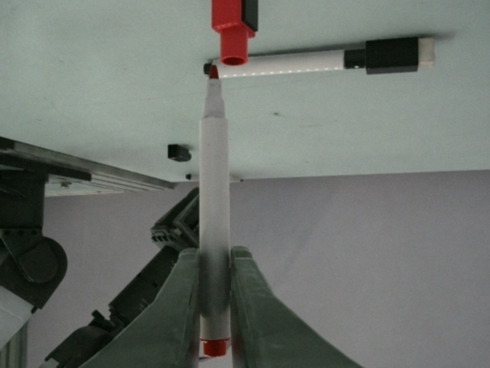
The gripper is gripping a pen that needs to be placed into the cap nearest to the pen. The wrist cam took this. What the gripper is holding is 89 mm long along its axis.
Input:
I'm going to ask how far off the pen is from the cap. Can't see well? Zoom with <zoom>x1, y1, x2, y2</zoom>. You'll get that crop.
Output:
<zoom>150, 10, 290, 150</zoom>
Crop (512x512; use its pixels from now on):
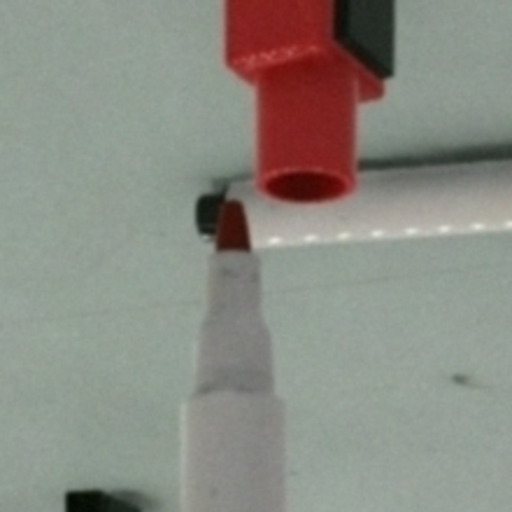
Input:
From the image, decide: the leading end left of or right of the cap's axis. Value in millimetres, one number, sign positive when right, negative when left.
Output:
-7
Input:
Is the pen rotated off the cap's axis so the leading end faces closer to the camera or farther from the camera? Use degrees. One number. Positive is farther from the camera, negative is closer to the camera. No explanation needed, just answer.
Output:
1
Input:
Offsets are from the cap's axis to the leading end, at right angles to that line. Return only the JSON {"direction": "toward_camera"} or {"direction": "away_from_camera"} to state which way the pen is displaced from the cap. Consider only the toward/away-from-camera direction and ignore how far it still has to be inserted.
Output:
{"direction": "toward_camera"}
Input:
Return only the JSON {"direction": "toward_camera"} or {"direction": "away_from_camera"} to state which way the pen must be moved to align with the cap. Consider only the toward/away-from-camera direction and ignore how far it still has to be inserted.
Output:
{"direction": "away_from_camera"}
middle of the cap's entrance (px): (306, 186)
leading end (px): (233, 201)
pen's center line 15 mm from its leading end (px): (234, 368)
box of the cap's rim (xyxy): [265, 171, 346, 201]
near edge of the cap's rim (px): (307, 171)
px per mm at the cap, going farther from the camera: 4.0
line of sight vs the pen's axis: 69 degrees
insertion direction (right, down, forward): [0.00, -0.99, 0.12]
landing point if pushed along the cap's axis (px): (233, 160)
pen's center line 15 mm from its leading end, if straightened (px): (232, 369)
